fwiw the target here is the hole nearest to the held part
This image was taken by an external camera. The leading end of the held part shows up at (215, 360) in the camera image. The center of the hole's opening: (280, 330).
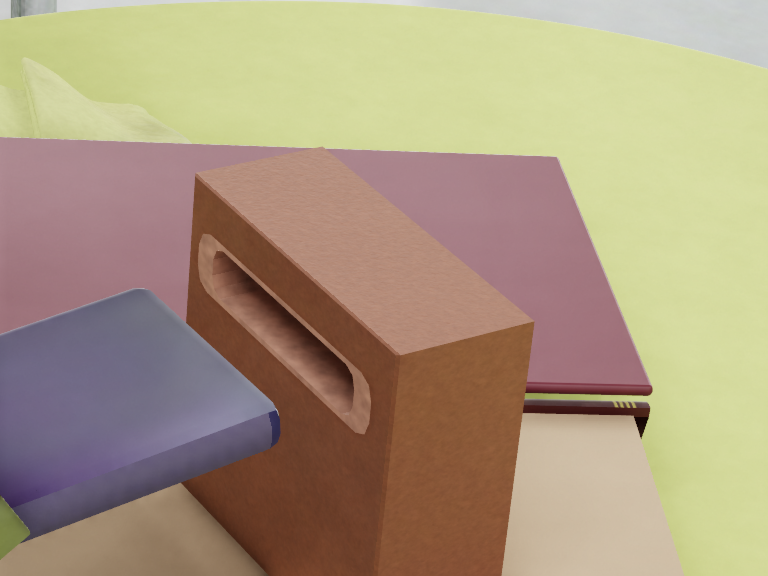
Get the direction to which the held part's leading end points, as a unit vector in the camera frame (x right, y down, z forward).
[0.84, -0.30, 0.45]
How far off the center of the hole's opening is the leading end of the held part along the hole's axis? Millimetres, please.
21.4 mm
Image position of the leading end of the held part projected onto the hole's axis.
(200, 350)
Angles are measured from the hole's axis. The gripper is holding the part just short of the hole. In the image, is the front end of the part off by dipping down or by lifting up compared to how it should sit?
up
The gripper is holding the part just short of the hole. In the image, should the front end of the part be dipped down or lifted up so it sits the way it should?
down
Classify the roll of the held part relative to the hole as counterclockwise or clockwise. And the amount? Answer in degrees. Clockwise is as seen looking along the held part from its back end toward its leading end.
counterclockwise, 0.9°
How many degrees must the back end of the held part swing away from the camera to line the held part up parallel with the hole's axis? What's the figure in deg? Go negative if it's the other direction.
-3.3
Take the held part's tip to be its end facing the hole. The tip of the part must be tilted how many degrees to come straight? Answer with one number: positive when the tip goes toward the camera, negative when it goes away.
-3.3°
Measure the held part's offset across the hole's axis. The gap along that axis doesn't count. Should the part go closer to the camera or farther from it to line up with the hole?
Farther
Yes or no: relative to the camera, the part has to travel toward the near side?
No
